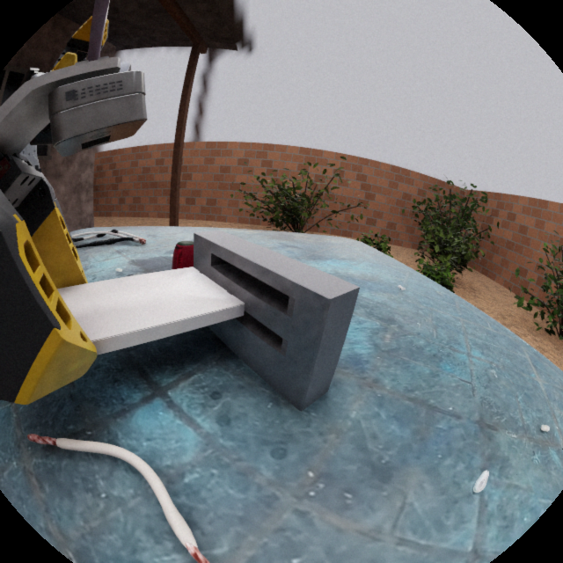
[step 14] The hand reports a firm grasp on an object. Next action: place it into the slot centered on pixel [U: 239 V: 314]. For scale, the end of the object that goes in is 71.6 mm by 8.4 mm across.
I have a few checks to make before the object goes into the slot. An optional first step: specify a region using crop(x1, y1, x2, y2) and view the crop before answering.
crop(40, 140, 330, 430)
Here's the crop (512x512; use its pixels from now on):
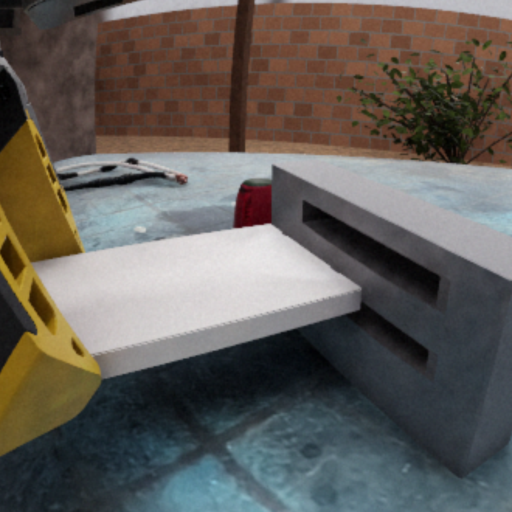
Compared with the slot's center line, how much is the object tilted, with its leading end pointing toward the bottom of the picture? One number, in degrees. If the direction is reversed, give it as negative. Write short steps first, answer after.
Leading end at (309, 259)
50 mm back along its center line: (182, 284)
If it were straight, that would be at (182, 287)
The difference has a component of 2.4 px toward the top of the picture
At about 3.02 px/mm, that's 2.4 / 3.02 = 0.8 mm
Its rear end leans asin(0.8 / 50) = 1° that way, so its leading end points toward the bottom of the picture
Final answer: 1
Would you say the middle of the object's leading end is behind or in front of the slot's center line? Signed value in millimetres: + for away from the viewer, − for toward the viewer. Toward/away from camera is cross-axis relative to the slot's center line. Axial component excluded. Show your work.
Leading end at (309, 259), slot at (352, 308)
Gap along the axis ≈ -0.1 mm
Pushed straight in, it lands at (309, 259)
Its miss has a component of 30.3 px away from the viewer
Scale that way ≈ 1.31 px/mm
Offset = 30.3 / 1.31 = 23.1 mm
Final answer: 23.1
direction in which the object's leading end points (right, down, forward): [0.71, -0.15, 0.69]
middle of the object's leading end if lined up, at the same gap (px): (353, 308)
